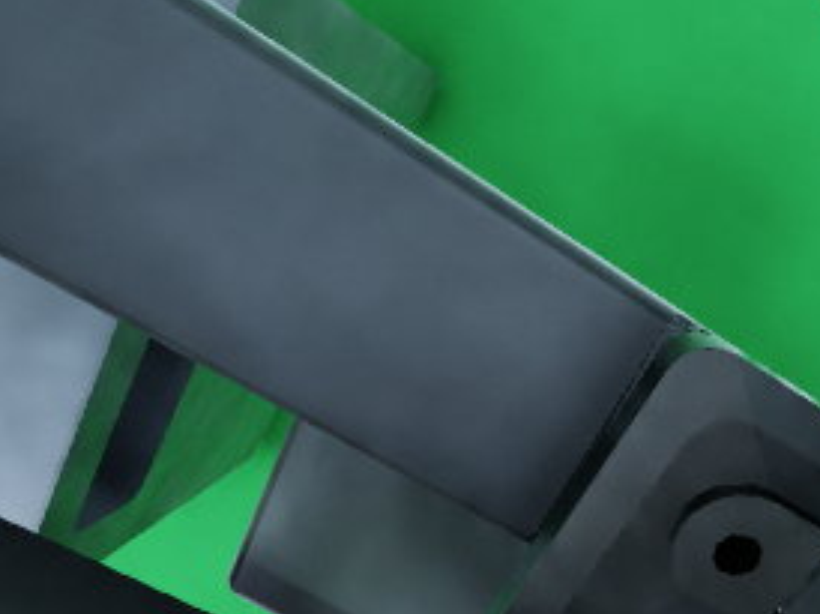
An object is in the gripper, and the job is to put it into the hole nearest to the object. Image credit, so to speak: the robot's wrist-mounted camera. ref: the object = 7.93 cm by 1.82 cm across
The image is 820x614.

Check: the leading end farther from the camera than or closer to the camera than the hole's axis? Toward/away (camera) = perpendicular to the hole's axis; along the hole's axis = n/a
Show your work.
Leading end at [299, 426], hole at [181, 336]
Gap along the axis ≈ 20.5 mm
Pushed straight in, it lands at [203, 367]
Its miss has a component of 35.2 px farther from the camera
Scale that way ≈ 2.13 px/mm
Offset = 35.2 / 2.13 = 16.5 mm
Final answer: farther

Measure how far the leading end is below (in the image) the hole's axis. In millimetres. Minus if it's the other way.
2.7

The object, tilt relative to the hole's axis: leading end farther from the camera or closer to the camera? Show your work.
If it were straight, the object would be seen about 79° from end-on
It's seen about 77° from end-on
Its back end leans 79 - 77 = 2° closer to the camera, so its leading end points farther from the camera
Final answer: farther

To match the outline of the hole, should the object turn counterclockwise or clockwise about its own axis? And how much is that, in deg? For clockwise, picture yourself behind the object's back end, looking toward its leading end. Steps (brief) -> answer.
Across its leading end, its midline runs from [240, 566] to [375, 247]
Matched to the hole, that would run from [232, 573] to [381, 246]
So it's rolled about 5° counterclockwise
Final answer: 5° clockwise

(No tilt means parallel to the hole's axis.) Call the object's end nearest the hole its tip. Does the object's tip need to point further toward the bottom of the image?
No
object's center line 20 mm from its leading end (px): [390, 478]
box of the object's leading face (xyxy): [218, 242, 392, 587]
